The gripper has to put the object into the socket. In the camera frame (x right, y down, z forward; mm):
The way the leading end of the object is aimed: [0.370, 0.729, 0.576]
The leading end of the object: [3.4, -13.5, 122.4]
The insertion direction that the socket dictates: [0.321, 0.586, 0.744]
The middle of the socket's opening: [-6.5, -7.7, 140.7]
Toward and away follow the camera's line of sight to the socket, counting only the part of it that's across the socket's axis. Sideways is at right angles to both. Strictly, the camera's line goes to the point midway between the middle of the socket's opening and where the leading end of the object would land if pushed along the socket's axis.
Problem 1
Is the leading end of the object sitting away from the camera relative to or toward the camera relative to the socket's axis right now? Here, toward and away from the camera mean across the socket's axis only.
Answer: toward
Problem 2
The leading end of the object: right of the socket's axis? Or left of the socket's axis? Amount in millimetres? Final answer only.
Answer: right, 11.9 mm
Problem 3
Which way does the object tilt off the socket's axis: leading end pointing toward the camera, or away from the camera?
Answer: toward
